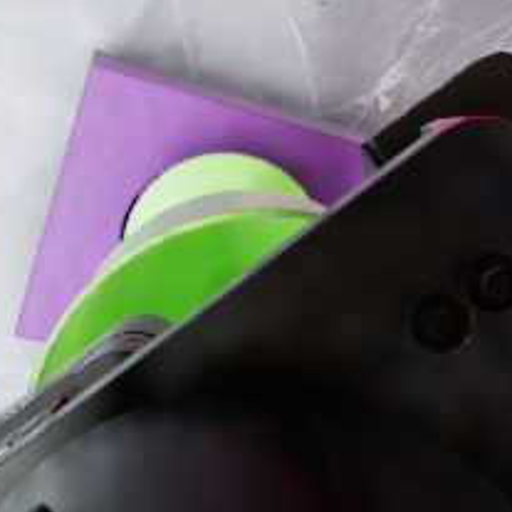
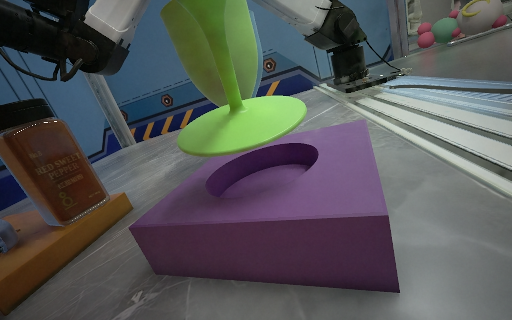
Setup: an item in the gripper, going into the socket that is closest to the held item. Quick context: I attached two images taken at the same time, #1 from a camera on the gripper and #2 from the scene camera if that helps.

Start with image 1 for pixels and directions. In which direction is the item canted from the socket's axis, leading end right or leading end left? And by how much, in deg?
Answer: Right, 1 degree
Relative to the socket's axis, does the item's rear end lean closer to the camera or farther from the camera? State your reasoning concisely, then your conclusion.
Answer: If it were straight, the item would be seen about 23° from end-on
It's seen about 12° from end-on
Its rear end leans 23 - 12 = 11° closer to the camera, so its leading end points farther from the camera
So: Closer
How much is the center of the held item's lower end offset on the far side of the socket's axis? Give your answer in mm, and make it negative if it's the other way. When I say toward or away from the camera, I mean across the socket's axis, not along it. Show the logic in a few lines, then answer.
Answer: Image 1: leading end at (224, 253), socket at (212, 245)
Image 2: leading end at (241, 122), socket at (260, 165)
Let g be the gap along the axis, d the offset away from image 1's camera, and s the offset to the right in image 1
s ≈ 3.7 mm
In image 1 it looks 3.9 mm out along the axis: 0.38 g + 0.93 d - 0.01 s = 3.9
In image 2 it looks 27.1 mm out along the axis: 0.94 g + 0.34 d - 0.04 s = 27.1
Solving: g = 32.2 mm, d = -8.9 mm
So: -8.9
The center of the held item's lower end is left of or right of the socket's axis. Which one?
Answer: Right
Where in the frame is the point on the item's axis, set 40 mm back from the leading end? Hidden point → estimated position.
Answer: (229, 277)
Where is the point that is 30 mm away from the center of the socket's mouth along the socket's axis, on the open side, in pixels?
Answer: (220, 274)
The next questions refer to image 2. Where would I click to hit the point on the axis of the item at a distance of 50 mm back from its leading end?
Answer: (213, 25)
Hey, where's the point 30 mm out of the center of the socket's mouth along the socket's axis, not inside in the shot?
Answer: (245, 122)
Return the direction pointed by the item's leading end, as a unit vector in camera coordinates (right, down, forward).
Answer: [0.23, 0.84, 0.49]
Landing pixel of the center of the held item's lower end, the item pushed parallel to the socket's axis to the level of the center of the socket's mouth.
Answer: (257, 172)
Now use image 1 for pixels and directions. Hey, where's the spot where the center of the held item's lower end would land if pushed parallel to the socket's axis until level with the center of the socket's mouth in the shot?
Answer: (215, 223)
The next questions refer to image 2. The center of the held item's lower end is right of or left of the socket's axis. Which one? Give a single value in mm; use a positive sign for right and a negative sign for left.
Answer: -2.6
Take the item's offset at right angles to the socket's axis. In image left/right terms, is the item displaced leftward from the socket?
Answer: Yes
